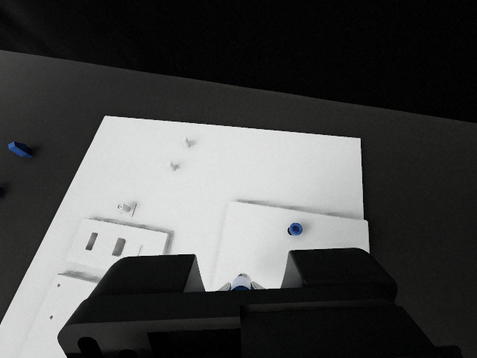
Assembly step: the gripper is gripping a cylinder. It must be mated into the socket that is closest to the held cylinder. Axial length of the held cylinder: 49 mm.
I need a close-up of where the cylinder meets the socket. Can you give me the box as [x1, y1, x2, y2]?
[190, 240, 290, 340]
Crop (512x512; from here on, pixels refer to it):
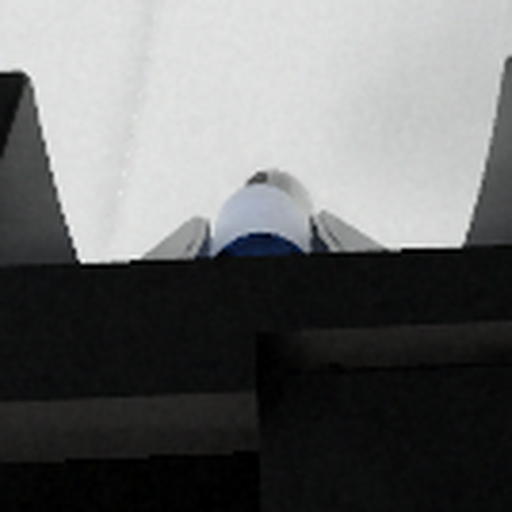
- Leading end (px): (261, 235)
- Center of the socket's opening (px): (273, 216)
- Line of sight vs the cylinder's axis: 9 degrees
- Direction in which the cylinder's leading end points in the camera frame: [0.01, 0.33, 0.94]
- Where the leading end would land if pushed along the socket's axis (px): (275, 215)
